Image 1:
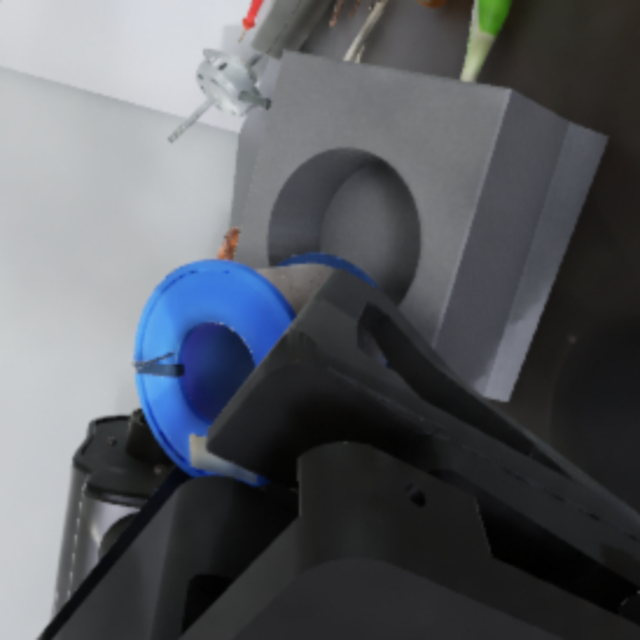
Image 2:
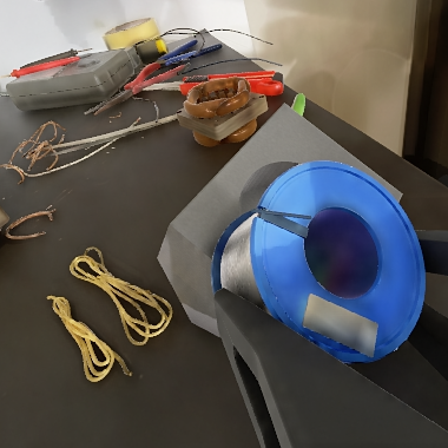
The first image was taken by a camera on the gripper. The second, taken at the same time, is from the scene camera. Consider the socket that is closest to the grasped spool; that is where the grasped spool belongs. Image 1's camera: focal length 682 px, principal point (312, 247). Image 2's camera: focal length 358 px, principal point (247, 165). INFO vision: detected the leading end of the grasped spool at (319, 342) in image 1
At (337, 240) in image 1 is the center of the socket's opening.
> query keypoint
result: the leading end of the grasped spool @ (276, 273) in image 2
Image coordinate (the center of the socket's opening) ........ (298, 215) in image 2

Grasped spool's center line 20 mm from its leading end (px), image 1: (274, 356)
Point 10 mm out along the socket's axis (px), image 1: (315, 239)
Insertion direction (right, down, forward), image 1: [0.60, 0.02, 0.80]
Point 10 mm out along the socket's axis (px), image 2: (309, 205)
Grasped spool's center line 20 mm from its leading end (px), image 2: (304, 264)
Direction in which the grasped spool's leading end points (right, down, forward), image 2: [-0.34, 0.40, 0.85]
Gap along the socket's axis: 2.9 mm
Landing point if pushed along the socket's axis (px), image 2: (273, 275)
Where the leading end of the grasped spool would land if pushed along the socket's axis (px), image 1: (326, 341)
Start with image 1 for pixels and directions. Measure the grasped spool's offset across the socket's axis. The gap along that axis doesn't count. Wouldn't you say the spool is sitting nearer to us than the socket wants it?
No
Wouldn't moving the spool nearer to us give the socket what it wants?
Yes
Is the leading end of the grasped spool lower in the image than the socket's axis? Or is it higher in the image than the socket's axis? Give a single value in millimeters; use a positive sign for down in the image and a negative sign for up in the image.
26.4
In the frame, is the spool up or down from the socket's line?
It's down from the line in the frame.
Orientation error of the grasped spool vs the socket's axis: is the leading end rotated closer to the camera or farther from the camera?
Farther
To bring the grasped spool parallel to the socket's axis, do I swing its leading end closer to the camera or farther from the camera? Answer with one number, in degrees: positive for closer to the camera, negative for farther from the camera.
3
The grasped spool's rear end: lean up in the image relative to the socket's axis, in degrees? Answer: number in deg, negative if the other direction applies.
-5
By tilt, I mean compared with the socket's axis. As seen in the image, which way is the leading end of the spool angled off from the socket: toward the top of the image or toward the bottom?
top
